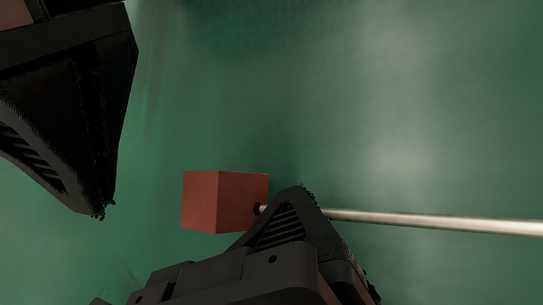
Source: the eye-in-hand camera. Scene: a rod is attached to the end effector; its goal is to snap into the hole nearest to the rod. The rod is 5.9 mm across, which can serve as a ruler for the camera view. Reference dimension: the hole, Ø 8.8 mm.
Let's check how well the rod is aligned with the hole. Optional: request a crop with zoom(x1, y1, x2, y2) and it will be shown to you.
zoom(200, 160, 300, 260)
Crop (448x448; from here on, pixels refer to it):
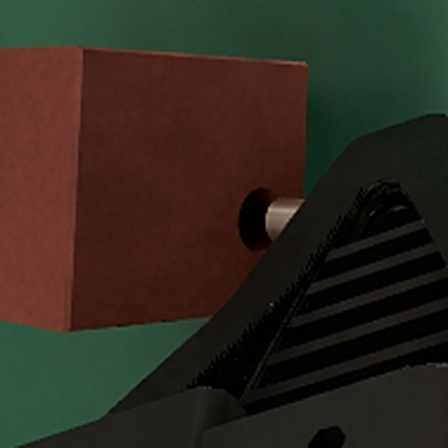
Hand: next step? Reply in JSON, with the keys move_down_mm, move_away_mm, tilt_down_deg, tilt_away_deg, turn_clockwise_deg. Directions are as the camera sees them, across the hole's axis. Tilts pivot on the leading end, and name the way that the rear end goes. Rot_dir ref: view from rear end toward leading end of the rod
{"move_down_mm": 0.2, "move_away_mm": 1.7, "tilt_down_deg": 1, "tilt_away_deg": -1, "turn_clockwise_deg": 0}
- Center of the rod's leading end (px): [278, 220]
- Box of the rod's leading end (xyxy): [262, 197, 293, 243]
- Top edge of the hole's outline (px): [265, 187]
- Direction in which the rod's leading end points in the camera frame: [-0.73, 0.07, 0.68]
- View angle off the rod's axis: 45°
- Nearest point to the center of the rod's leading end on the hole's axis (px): [287, 222]
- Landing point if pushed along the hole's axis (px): [253, 218]
